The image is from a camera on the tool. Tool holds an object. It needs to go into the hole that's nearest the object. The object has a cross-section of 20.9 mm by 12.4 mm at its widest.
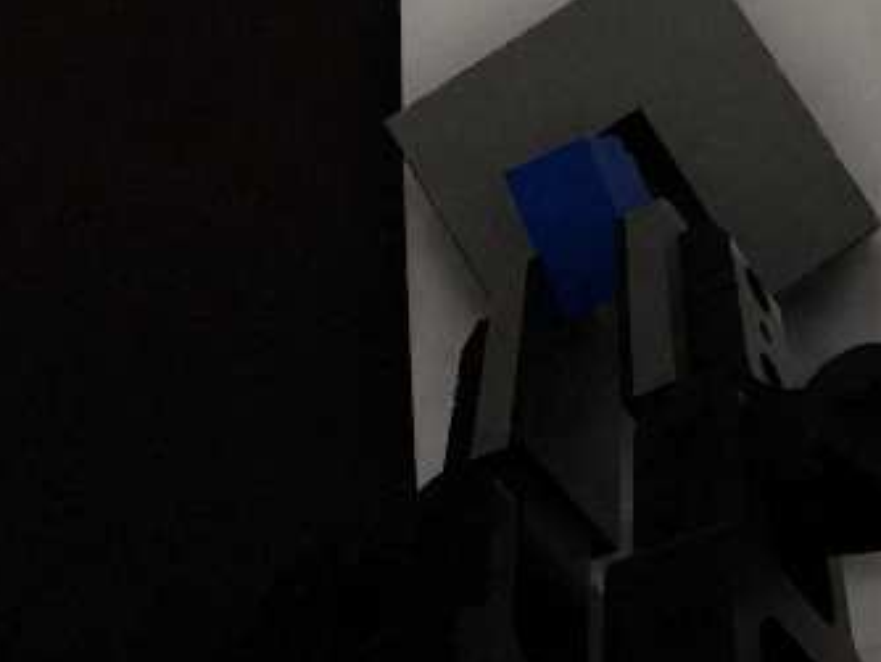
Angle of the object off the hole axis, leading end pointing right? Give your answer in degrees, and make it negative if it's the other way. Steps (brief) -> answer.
Leading end at (629,216)
20 mm back along its center line: (587,225)
If it were straight, that would be at (611,222)
The difference has a component of 24.2 px left
At about 7.47 px/mm, that's 24.2 / 7.47 = 3.2 mm
Its rear end leans asin(3.2 / 20) = 9° that way, so its leading end points right
Answer: 9
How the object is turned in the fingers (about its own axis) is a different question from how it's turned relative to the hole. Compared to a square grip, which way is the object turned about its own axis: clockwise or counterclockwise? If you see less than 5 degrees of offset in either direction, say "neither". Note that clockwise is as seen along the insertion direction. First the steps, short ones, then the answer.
Across its leading end, its midline runs from (607,165) to (650,267)
Square in the fingers, that would run from (606,165) to (651,266)
So it's rolled about 1° clockwise
Answer: neither
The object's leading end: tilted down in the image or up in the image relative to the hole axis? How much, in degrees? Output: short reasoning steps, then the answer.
Leading end at (629,216)
20 mm back along its center line: (587,225)
If it were straight, that would be at (611,222)
The difference has a component of 3.1 px down in the image
At about 7.44 px/mm, that's 3.1 / 7.44 = 0.4 mm
Its rear end leans asin(0.4 / 20) = 1° that way, so its leading end points up in the image
Answer: up, 1 degree
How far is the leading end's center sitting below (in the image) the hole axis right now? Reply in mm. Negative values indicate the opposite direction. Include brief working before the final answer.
Leading end at (629,216), hole at (637,202)
Gap along the axis ≈ 13.7 mm
Pushed straight in, it lands at (639,212)
Its miss has a component of 9.8 px down in the image
Scale that way ≈ 6.28 px/mm
Offset = 9.8 / 6.28 = 1.6 mm
Answer: 1.6
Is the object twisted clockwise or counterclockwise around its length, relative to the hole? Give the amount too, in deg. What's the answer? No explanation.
clockwise, 9 degrees
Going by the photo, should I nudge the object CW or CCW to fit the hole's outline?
Nudge it 9° CCW.
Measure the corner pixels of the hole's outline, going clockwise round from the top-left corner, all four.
(550,163), (639,107), (726,241), (635,297)
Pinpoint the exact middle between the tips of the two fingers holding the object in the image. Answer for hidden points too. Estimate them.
(618,315)
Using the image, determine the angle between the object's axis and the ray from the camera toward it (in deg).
16 degrees
